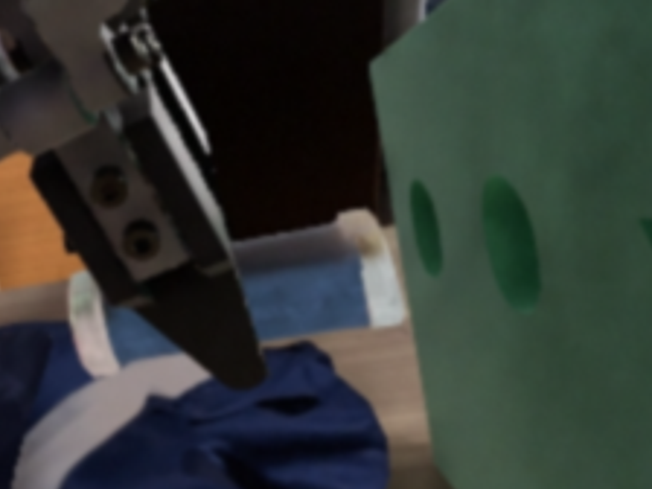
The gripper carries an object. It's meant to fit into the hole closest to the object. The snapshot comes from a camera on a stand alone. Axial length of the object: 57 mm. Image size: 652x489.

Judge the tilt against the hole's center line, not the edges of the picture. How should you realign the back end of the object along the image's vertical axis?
Tilt it up

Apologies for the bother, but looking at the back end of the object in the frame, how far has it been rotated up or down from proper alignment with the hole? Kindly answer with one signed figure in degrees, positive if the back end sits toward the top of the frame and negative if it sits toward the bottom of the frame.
-6°

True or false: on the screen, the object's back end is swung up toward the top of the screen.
False

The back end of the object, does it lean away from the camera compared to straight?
Yes

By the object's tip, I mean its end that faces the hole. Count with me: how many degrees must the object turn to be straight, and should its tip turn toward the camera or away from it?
4 degrees, away from the camera.

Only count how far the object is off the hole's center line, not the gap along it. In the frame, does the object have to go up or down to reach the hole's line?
It has to go up in the frame.

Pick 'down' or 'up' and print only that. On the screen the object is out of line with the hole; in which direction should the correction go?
up

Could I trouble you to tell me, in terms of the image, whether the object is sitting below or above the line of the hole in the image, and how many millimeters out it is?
Below, 2 mm
